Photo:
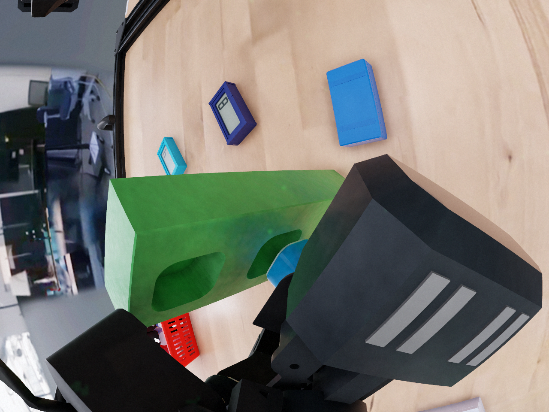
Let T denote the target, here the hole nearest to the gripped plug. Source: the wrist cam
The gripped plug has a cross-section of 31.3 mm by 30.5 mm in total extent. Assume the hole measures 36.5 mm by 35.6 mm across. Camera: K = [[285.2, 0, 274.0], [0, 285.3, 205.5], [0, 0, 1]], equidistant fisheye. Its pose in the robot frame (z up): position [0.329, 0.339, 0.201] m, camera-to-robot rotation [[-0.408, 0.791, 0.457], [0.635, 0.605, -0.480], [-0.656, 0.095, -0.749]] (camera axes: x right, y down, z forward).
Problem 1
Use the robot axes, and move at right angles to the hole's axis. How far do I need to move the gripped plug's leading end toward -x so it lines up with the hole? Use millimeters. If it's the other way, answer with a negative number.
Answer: +4.2
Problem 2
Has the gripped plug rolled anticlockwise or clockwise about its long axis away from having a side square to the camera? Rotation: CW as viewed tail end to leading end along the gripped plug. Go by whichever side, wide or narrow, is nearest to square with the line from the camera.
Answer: Anticlockwise
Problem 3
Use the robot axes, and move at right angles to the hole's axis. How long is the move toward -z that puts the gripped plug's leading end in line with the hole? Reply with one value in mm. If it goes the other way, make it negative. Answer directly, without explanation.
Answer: -11.5
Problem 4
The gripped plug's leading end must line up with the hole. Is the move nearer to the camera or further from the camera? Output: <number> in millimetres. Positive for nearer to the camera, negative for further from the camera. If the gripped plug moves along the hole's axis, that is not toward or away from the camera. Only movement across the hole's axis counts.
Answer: +11.6
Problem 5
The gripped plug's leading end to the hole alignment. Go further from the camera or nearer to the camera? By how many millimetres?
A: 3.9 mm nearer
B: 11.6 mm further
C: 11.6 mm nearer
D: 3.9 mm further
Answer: C
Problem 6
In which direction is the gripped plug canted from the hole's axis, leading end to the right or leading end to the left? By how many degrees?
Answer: Left, 1°
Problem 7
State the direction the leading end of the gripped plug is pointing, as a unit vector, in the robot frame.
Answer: [0.01, -1.00, 0.03]
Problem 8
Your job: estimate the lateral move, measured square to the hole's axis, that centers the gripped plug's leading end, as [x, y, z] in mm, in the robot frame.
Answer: [-4.2, 0.0, 11.5]
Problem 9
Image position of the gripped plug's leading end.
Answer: (285, 256)
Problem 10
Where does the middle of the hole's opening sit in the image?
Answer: (275, 254)
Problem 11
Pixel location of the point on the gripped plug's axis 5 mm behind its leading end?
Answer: (291, 261)
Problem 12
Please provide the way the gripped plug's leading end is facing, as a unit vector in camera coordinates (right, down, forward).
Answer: [-0.66, -0.60, 0.46]
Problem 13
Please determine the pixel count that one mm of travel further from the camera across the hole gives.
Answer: 0.6
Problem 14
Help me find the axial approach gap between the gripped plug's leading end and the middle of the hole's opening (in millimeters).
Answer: 1.3 mm
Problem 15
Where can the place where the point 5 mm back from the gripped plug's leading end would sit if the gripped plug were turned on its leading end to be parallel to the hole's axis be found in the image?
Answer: (290, 262)
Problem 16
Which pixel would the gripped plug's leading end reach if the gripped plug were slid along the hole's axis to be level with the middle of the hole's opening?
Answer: (284, 255)
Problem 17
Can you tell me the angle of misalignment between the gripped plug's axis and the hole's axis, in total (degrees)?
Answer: 2°
